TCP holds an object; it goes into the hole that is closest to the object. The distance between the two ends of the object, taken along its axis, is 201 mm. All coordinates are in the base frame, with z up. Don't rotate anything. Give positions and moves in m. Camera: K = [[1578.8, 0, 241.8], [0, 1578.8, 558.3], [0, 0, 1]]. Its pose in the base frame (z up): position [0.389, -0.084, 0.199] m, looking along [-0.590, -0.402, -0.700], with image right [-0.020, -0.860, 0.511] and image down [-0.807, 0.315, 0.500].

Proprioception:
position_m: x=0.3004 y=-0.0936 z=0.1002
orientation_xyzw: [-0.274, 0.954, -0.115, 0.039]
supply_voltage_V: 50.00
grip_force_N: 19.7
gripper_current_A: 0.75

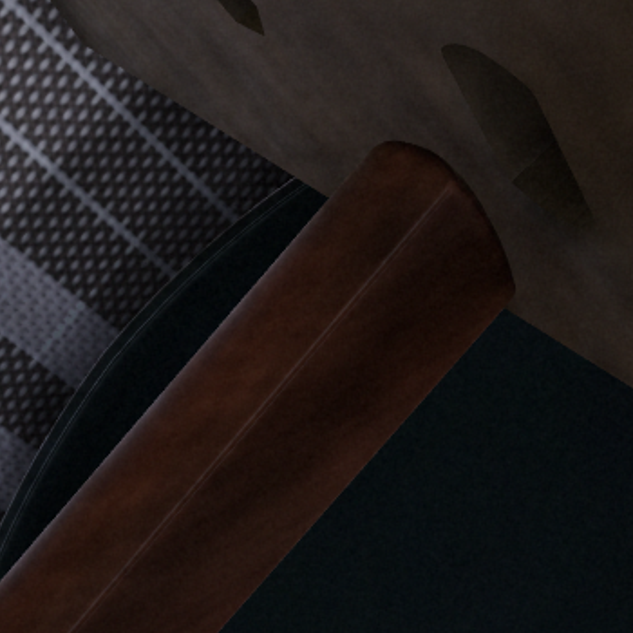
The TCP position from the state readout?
x=0.3004 y=-0.0936 z=0.1002
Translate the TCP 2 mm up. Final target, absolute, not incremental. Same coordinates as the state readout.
x=0.3004 y=-0.0936 z=0.1022
